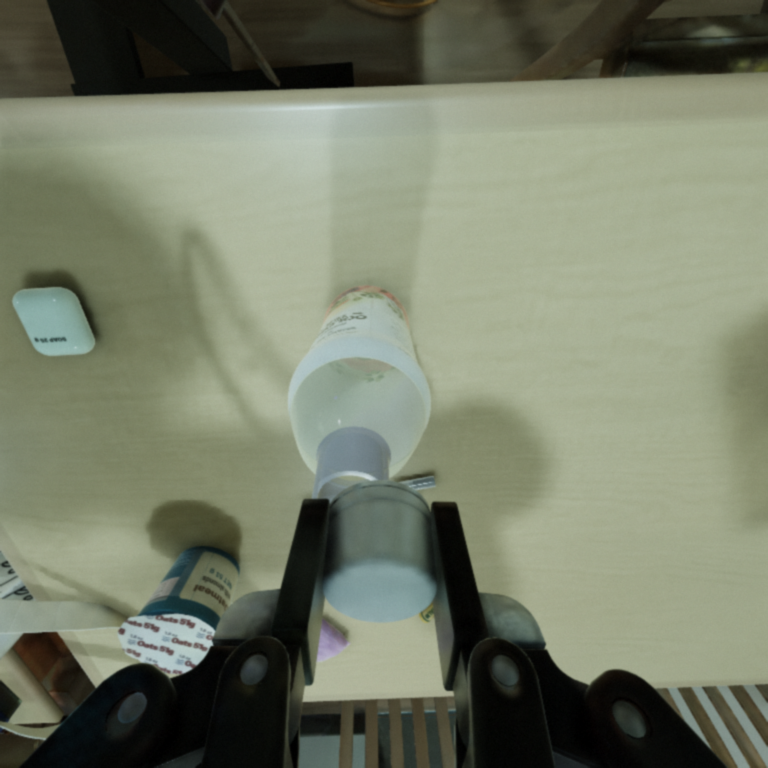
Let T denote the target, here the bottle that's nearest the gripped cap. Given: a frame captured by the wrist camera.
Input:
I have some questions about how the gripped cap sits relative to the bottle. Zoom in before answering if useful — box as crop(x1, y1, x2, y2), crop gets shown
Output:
crop(310, 420, 570, 680)
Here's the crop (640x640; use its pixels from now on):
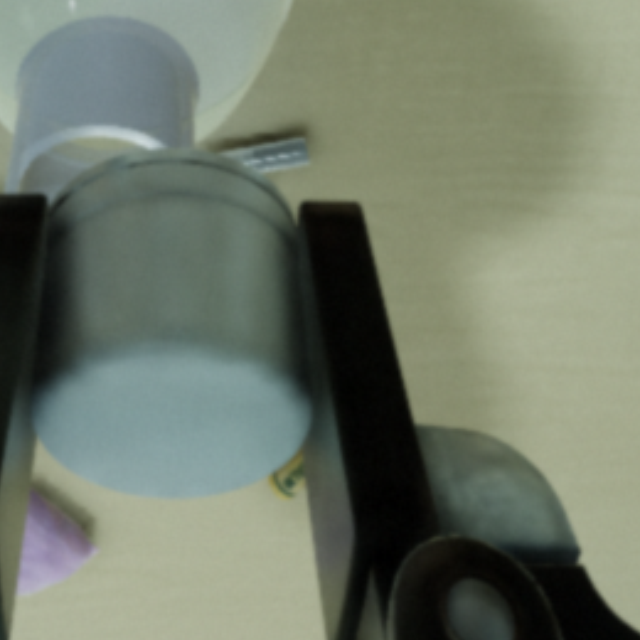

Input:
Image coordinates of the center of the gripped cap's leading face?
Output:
[168, 233]

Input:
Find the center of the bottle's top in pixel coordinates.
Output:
[102, 203]

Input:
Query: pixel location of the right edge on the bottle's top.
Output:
[200, 206]

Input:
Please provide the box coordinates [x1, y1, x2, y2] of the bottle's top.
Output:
[4, 125, 199, 273]

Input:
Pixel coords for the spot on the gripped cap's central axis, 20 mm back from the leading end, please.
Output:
[166, 391]

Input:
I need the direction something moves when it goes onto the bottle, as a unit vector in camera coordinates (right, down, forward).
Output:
[-0.02, -0.43, 0.90]

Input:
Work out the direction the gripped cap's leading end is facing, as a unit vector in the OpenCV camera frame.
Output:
[0.00, -0.52, 0.85]

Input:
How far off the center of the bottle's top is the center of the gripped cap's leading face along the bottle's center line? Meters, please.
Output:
0.0036 m

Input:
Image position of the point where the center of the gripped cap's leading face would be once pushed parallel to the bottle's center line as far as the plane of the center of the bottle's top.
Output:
[168, 212]

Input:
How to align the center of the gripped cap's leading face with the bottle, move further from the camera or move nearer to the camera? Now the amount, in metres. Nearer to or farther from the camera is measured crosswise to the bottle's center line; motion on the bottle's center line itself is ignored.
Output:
nearer, 0.0013 m

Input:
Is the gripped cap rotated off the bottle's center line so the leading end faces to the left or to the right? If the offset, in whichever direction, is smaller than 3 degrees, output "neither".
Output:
neither

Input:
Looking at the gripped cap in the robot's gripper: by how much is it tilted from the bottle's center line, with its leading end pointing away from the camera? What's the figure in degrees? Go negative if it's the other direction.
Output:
-6

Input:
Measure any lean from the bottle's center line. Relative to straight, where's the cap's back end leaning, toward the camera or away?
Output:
It's leaning away from the camera.
